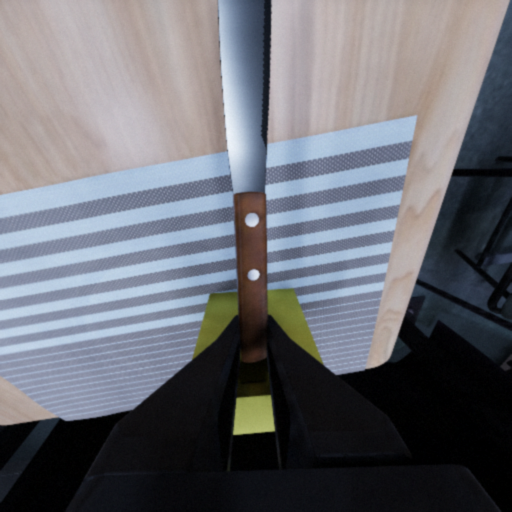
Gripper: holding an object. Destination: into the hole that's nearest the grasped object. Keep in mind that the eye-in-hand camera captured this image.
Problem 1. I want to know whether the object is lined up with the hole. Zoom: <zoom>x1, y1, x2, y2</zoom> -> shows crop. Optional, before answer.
<zoom>200, 280, 340, 420</zoom>
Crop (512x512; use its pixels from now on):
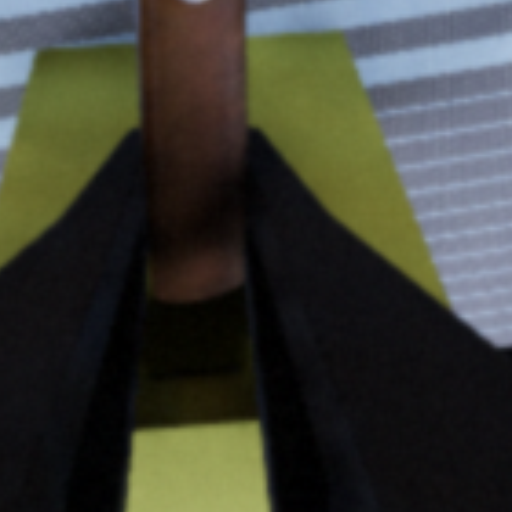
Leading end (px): (195,276)
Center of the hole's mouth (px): (190,321)
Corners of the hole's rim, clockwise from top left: (126,278), (250,268), (263,371), (120,383)
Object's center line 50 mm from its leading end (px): (188,36)
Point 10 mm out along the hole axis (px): (187,285)
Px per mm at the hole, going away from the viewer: 6.1
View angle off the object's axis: 37.5 deg
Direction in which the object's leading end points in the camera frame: [0.02, 0.92, 0.39]
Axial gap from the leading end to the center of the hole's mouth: 2.5 mm
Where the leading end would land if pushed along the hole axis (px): (196,284)
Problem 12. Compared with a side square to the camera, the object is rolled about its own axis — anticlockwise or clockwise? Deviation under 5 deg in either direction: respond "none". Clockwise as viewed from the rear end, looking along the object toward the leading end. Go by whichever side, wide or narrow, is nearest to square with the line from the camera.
Anticlockwise
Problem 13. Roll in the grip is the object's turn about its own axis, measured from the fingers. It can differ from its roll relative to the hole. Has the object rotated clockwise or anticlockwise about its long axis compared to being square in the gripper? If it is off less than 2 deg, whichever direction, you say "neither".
Anticlockwise
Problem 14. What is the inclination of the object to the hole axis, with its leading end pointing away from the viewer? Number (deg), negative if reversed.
-4.6
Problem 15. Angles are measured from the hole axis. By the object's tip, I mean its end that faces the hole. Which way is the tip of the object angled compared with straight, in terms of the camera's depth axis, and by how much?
Toward the camera, 4.6°
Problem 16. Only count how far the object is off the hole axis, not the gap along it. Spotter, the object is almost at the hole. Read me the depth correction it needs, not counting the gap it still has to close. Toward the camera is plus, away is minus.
+6.3 mm
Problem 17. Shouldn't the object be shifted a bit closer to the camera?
Yes
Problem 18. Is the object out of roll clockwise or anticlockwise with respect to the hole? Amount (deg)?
Anticlockwise, 8.8 deg
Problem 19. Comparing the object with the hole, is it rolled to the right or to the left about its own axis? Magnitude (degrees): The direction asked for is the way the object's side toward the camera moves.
Right, 8.8 deg
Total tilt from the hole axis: 4.7 deg
